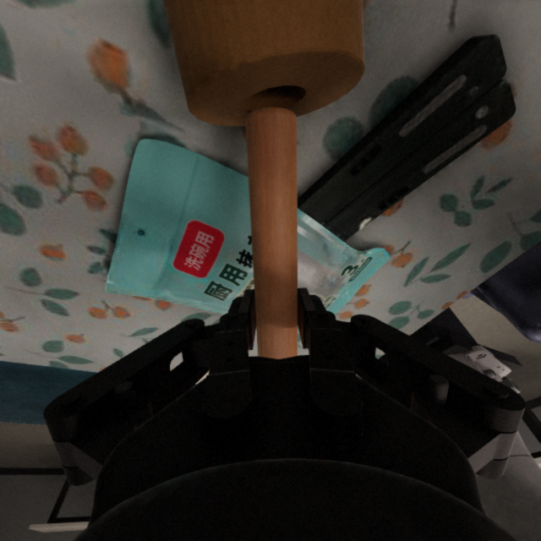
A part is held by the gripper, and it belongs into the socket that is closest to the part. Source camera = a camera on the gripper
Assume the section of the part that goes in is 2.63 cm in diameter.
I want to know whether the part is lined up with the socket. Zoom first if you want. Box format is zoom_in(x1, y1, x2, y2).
zoom_in(140, 20, 370, 250)
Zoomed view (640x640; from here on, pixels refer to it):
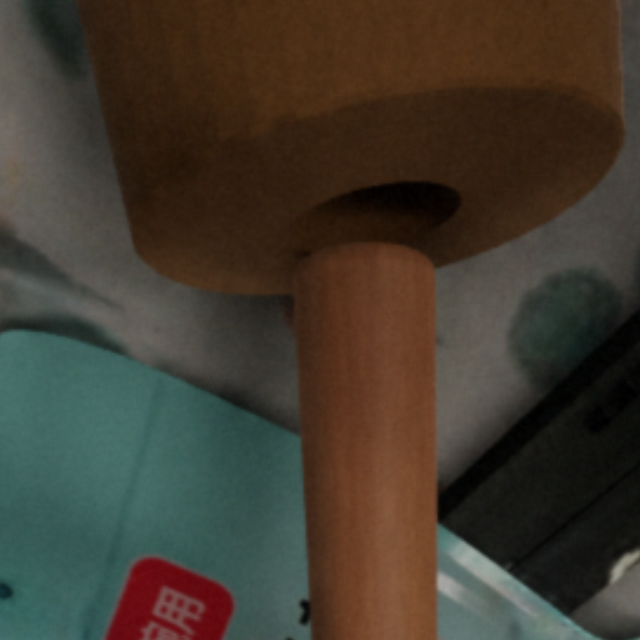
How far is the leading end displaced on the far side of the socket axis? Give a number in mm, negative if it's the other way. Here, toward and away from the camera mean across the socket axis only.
+10
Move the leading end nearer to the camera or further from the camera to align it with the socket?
nearer
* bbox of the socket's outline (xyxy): [286, 181, 460, 254]
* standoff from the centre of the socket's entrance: 3 mm
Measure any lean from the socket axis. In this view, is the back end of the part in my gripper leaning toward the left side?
Yes
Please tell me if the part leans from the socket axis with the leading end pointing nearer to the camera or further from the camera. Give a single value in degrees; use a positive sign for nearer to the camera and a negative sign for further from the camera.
-1
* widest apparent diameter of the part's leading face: 138 px
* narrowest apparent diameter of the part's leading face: 44 px
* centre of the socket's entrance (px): x=372, y=222
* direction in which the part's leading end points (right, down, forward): [-0.03, -0.95, -0.30]
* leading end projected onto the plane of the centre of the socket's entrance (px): x=361, y=244
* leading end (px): x=363, y=262
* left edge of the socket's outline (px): x=287, y=240
